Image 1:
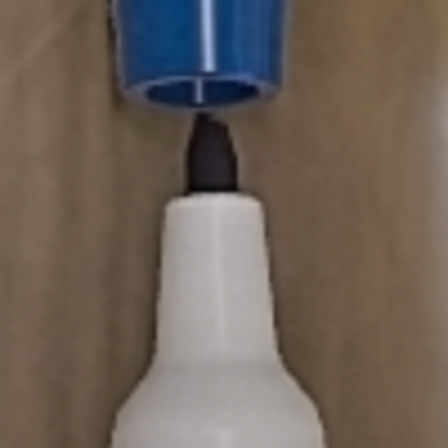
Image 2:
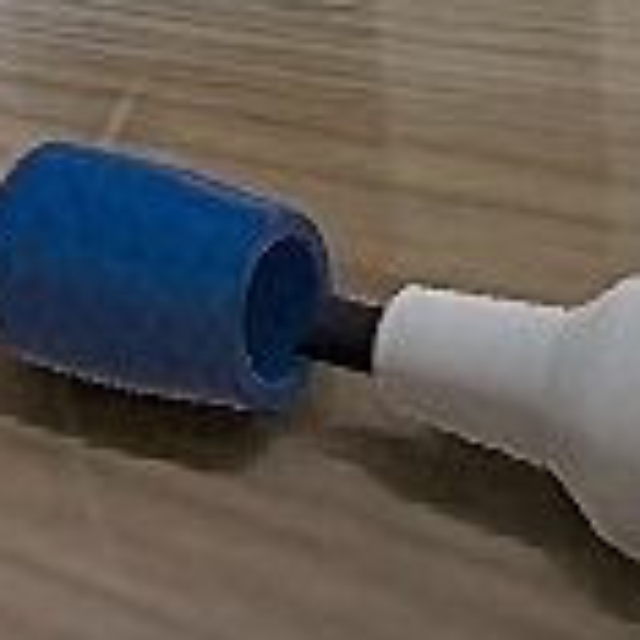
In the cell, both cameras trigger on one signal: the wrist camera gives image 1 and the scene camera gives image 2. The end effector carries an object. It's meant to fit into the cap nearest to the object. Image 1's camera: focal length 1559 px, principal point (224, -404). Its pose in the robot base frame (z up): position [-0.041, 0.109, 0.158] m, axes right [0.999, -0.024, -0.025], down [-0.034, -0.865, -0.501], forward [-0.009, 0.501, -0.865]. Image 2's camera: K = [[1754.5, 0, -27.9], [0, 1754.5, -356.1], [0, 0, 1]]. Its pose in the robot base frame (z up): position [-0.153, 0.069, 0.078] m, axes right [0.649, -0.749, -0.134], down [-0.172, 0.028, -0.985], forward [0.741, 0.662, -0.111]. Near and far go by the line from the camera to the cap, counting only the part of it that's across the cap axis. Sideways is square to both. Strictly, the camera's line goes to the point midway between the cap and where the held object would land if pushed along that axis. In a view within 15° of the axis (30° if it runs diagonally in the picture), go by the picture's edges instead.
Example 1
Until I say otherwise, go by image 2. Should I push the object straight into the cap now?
Yes. It's lined up and straight, so slide it straight in.
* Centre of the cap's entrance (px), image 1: (202, 93)
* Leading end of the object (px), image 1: (205, 106)
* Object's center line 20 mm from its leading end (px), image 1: (209, 341)
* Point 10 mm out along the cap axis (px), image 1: (204, 207)
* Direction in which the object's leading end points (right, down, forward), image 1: [-0.02, -0.87, 0.50]
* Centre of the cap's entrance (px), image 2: (283, 309)
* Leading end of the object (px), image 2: (296, 332)
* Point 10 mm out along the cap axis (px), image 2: (401, 339)
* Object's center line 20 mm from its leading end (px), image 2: (547, 399)
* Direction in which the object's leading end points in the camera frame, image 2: [-0.75, 0.02, 0.66]
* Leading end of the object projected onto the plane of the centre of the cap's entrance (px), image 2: (287, 329)
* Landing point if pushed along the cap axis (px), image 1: (205, 97)
